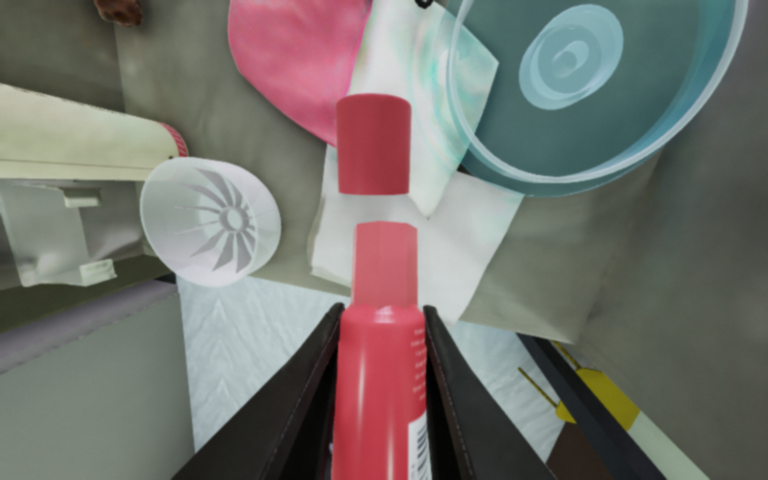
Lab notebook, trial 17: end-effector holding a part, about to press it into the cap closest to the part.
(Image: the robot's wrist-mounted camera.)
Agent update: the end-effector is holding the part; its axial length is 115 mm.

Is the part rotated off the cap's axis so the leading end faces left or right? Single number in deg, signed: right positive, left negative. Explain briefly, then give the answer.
Leading end at [384, 228]
50 mm back along its center line: [382, 348]
If it were straight, that would be at [384, 324]
The difference has a component of 2.6 px left
At about 2.18 px/mm, that's 2.6 / 2.18 = 1.2 mm
Its back end leans asin(1.2 / 50) = 1° that way, so its leading end points right
Final answer: 1

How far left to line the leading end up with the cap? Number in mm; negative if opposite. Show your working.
Leading end at [384, 228], cap at [374, 192]
Gap along the axis ≈ 15.0 mm
Pushed straight in, it lands at [385, 194]
Its miss has a component of 11.2 px right
Scale that way ≈ 2.2 px/mm
Offset = 11.2 / 2.2 = 5.1 mm
Final answer: 5.1

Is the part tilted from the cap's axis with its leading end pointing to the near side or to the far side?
far side

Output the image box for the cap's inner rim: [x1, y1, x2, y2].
[340, 189, 406, 195]

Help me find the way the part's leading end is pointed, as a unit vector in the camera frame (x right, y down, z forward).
[0.02, -0.99, 0.17]
